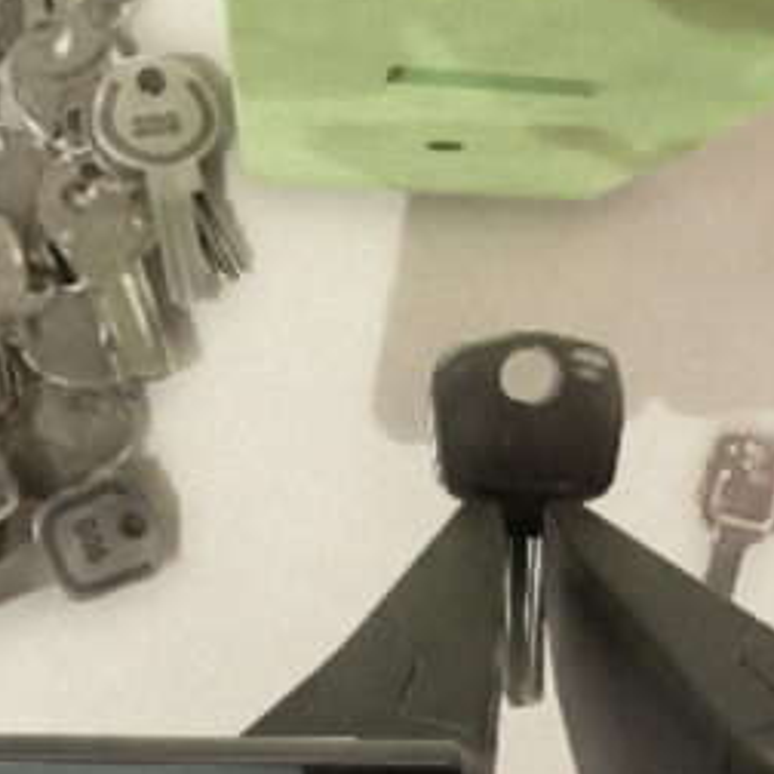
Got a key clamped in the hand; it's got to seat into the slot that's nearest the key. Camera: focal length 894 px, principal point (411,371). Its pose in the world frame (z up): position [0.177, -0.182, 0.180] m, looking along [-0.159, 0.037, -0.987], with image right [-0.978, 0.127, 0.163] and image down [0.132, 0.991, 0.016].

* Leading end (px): (528,330)
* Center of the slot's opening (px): (499,82)
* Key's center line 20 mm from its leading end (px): (524,494)
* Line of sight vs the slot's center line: 73 degrees
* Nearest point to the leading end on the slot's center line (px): (493,330)
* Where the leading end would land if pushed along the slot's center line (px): (534,73)
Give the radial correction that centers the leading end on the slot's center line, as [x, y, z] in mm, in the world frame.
[3.0, -0.5, -4.3]
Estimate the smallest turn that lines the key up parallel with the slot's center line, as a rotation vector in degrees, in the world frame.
[5, -1, -2]
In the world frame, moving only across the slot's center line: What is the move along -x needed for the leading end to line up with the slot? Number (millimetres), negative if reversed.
-3.0
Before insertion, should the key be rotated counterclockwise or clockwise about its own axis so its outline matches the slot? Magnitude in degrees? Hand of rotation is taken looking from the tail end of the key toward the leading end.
9 degrees clockwise
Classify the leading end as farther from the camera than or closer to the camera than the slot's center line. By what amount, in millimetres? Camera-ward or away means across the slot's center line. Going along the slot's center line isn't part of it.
3.3 mm closer
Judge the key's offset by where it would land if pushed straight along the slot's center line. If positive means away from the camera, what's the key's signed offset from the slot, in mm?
-3.3 mm
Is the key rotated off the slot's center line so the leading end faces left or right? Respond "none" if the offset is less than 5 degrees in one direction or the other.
none
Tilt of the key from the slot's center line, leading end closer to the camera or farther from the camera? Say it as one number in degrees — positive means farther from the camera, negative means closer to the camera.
-6
